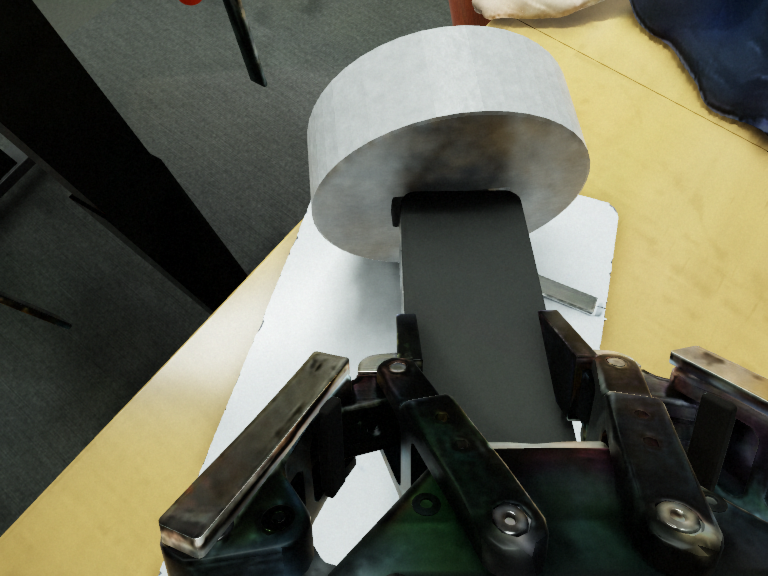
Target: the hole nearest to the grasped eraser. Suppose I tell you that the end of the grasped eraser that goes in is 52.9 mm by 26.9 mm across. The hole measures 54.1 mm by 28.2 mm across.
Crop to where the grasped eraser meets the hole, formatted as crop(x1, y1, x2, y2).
crop(210, 110, 620, 520)
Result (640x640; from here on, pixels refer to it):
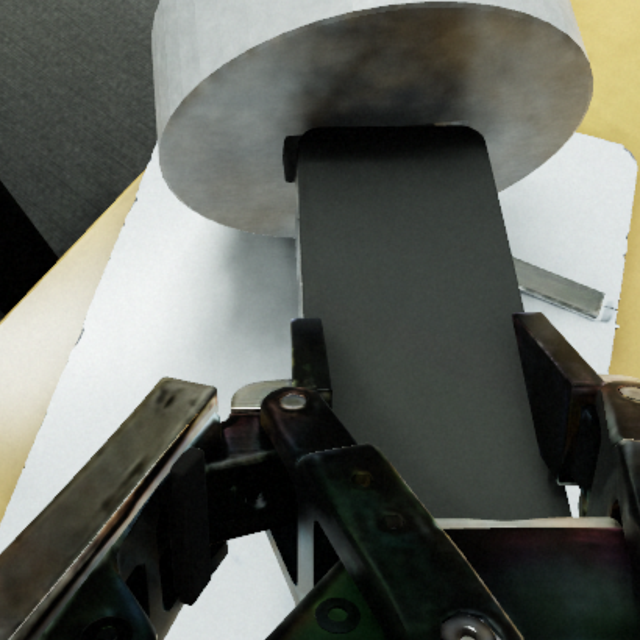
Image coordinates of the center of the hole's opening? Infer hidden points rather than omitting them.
(370, 153)
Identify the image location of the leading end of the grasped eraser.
(383, 155)
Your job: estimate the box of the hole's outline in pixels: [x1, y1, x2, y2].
[281, 119, 470, 183]
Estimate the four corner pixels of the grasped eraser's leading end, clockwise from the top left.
(305, 125), (473, 122), (453, 183), (303, 185)
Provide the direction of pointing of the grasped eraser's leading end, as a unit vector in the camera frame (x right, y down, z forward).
[-0.01, -0.85, 0.53]
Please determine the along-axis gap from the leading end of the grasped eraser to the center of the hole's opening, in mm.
5
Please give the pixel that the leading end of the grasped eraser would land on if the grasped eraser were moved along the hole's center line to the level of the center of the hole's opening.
(381, 141)
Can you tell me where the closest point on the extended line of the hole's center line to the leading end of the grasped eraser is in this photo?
(373, 167)
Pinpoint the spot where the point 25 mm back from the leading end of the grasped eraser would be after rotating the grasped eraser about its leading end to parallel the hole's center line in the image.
(398, 233)
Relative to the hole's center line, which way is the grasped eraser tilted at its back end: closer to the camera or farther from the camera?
closer
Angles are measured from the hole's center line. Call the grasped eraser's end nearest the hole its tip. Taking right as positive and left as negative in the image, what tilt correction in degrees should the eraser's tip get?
-3°
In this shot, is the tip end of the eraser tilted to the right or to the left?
It's tilted to the right.
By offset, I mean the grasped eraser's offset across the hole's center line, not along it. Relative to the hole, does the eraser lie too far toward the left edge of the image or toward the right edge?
It lies too far toward the right edge.
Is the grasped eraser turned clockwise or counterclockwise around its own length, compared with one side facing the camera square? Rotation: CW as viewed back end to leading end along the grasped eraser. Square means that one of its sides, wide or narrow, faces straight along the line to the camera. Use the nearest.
clockwise
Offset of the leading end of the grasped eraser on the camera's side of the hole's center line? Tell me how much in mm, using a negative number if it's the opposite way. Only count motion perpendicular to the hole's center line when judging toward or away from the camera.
6
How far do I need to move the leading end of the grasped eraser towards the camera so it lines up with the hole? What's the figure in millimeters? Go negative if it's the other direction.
-6
